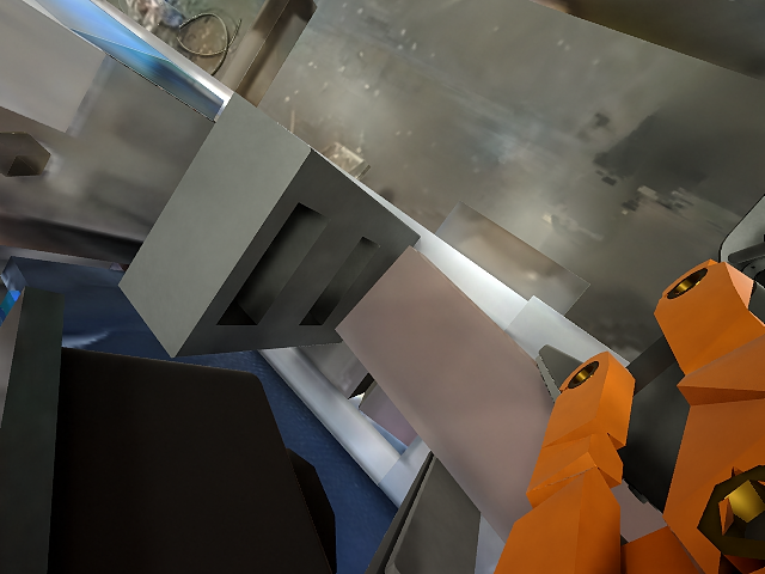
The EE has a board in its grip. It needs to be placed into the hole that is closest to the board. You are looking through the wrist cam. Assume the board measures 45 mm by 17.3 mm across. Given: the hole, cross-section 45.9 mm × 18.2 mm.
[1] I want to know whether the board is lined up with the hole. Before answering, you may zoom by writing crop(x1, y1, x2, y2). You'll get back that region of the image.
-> crop(230, 170, 600, 540)
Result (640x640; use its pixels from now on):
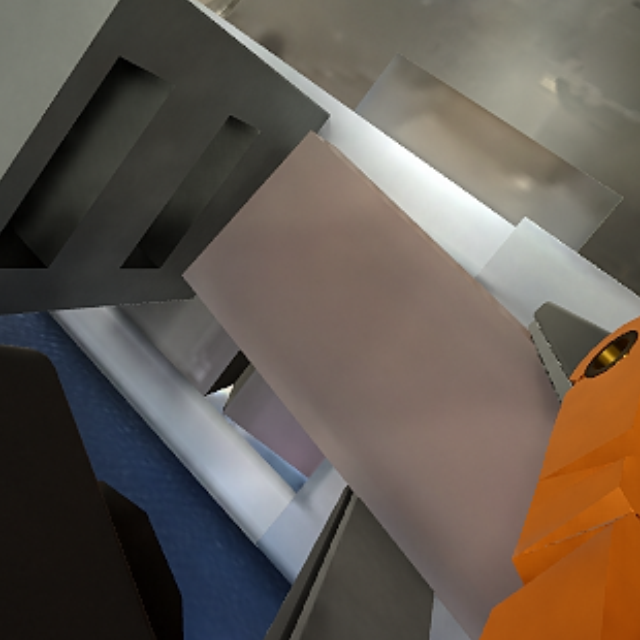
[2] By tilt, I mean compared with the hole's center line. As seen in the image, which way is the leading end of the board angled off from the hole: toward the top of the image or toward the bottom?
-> top
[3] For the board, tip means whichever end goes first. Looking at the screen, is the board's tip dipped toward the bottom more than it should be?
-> No
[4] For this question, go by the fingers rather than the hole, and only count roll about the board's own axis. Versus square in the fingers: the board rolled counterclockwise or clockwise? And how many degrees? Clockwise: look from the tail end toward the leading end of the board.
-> Clockwise, 0.3°
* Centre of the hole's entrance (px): (192, 197)
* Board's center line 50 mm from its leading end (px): (411, 374)
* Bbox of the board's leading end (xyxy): [181, 130, 336, 277]
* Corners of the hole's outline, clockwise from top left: (230, 114), (260, 131), (159, 268), (119, 268)
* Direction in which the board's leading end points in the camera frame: [-0.62, -0.67, 0.40]
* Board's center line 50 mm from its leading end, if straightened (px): (429, 355)
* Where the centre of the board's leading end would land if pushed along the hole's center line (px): (214, 169)
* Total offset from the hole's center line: 9.0 mm
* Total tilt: 6.5°
